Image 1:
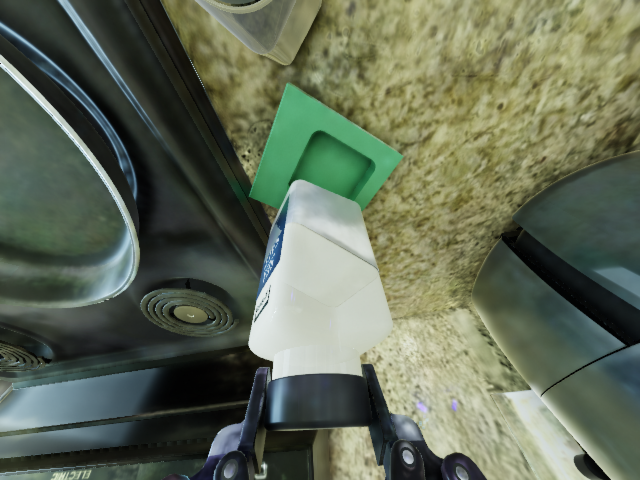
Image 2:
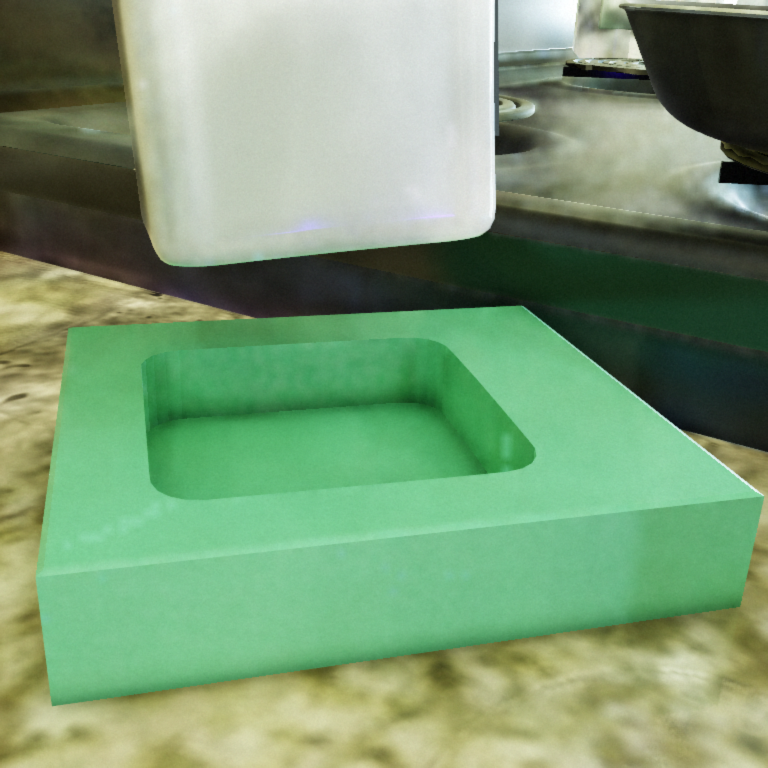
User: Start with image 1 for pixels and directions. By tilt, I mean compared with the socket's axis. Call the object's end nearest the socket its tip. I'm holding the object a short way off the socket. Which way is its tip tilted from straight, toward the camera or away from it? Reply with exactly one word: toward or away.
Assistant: toward
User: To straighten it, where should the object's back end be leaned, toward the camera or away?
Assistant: It should be leaned toward the camera.
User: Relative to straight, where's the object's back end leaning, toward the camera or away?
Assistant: It's leaning away from the camera.
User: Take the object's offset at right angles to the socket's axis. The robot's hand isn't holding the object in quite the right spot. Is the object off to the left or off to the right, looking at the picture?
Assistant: It's off to the left.
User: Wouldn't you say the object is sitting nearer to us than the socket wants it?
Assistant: No
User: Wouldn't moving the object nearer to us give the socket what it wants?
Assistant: Yes
